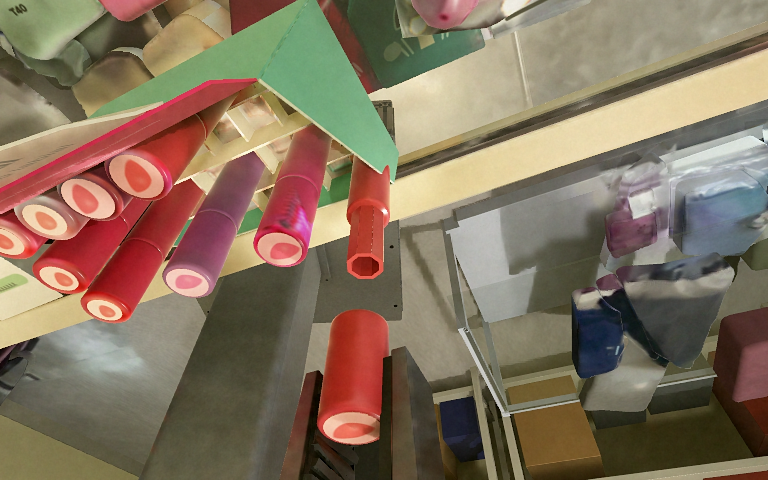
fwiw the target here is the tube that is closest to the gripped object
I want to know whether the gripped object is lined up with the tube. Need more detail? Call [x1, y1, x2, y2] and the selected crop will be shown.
[200, 170, 510, 480]
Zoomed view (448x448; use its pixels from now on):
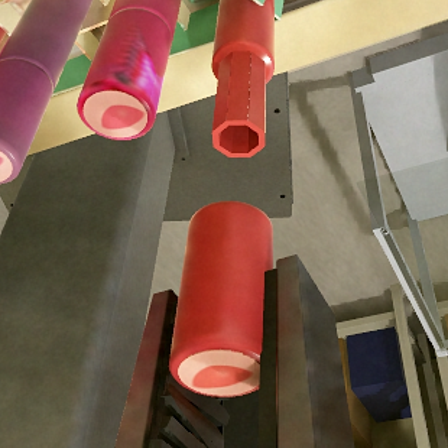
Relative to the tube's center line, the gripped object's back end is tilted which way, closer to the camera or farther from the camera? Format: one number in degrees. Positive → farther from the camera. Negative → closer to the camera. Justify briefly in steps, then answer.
If it were straight, the gripped object would be seen about 53° from end-on
It's seen about 49° from end-on
Its back end leans 53 - 49 = 4° closer to the camera, so its leading end points farther from the camera
Answer: -4
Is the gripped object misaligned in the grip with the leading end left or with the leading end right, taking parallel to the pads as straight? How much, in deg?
0 degrees
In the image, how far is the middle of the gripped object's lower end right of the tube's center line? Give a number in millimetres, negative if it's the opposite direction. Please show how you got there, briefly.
Leading end at (230, 228), tube at (238, 139)
Gap along the axis ≈ 25.0 mm
Pushed straight on, it lands at (236, 140)
Its miss has a component of 2.0 px left
Scale that way ≈ 4.29 px/mm
Offset = 2.0 / 4.29 = 0.5 mm
Answer: -0.5
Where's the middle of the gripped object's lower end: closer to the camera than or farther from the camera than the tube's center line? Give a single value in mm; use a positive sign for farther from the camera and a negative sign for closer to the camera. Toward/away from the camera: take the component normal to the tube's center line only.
+0.5
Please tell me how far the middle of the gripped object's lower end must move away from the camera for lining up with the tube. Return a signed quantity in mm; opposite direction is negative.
-0.5
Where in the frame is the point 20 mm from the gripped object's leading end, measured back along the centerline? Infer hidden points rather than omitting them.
(224, 317)
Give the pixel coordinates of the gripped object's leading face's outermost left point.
(188, 226)
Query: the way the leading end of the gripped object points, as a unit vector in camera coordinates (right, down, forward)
[0.01, -0.60, 0.80]
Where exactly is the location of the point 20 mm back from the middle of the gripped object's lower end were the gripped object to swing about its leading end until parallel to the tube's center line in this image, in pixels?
(224, 321)
